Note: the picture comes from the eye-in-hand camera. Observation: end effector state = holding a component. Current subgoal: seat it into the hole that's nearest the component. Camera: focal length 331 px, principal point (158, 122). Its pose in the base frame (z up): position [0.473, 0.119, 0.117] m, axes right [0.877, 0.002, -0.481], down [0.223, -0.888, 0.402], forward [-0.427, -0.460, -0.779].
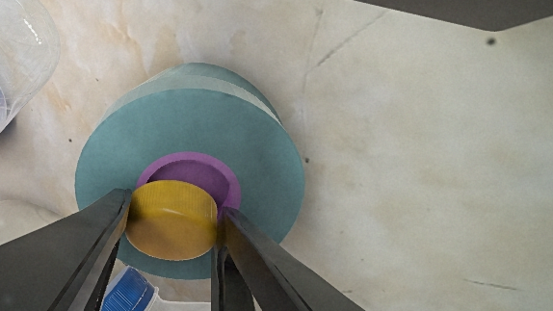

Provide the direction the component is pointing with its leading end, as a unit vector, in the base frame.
[-0.38, 0.21, -0.90]

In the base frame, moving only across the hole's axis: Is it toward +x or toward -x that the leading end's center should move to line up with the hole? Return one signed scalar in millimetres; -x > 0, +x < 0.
-5

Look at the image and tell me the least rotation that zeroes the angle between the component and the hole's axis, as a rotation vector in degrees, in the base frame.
[-15, 3, 7]

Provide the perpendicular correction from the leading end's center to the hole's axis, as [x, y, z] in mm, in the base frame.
[4.7, 0.7, -2.3]

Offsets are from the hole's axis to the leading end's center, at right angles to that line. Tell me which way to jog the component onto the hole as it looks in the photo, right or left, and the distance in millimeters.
Right, 5 millimeters

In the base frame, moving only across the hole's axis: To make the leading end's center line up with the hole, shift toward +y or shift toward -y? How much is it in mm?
1 mm +y

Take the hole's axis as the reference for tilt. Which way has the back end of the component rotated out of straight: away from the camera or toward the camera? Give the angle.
Away from the camera, 16°

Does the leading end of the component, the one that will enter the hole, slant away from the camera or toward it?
toward

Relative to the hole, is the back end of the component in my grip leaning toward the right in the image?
No
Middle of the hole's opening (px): (187, 198)
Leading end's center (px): (172, 208)
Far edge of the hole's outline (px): (187, 232)
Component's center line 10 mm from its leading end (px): (169, 235)
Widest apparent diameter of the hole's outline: 88 px
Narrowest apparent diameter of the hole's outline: 73 px
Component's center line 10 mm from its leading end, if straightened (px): (171, 229)
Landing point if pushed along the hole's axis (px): (172, 199)
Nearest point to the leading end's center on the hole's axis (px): (187, 207)
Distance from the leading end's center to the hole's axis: 5 mm
